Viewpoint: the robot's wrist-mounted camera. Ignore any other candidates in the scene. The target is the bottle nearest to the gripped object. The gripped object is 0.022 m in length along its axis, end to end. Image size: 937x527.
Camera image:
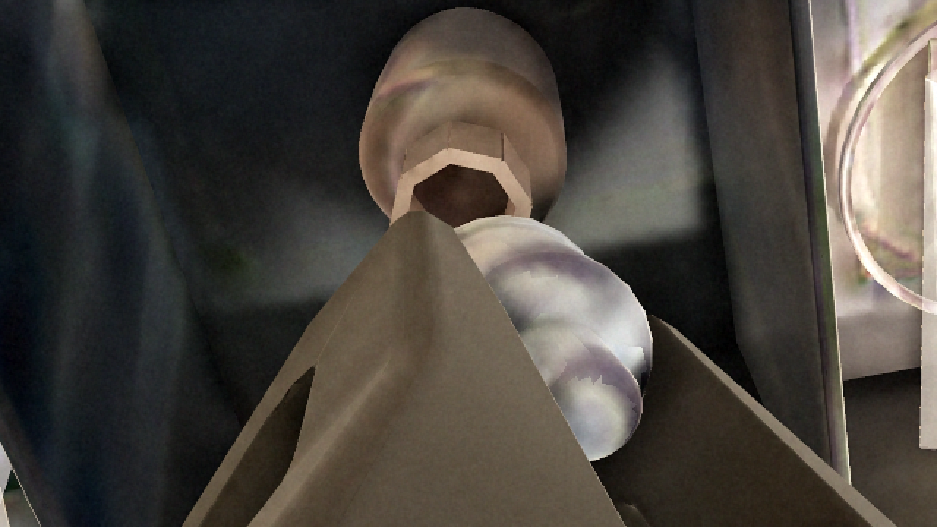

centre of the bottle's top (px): (460,215)
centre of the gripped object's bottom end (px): (497,324)
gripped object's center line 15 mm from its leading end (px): (558,382)
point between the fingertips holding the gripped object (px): (491,326)
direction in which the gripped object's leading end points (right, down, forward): [-0.23, -0.19, 0.95]
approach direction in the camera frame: [0.02, -0.42, 0.91]
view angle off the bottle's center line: 22 degrees
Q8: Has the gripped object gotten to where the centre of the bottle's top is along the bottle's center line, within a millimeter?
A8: no
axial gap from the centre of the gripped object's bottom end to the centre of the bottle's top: 15.3 mm
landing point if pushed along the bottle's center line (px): (497,245)
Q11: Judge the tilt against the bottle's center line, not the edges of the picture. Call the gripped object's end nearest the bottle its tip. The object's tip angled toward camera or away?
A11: away
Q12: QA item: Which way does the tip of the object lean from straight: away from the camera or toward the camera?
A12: The tip leans 14° away from the camera.
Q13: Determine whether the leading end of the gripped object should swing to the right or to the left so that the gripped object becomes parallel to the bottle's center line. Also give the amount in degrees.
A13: 14 degrees right
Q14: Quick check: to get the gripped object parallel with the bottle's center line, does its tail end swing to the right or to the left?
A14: left
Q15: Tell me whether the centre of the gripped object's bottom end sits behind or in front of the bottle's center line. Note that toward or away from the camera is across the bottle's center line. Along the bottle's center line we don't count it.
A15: behind
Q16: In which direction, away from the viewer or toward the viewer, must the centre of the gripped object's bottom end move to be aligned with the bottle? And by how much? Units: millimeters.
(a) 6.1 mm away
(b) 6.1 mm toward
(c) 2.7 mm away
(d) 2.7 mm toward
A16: d
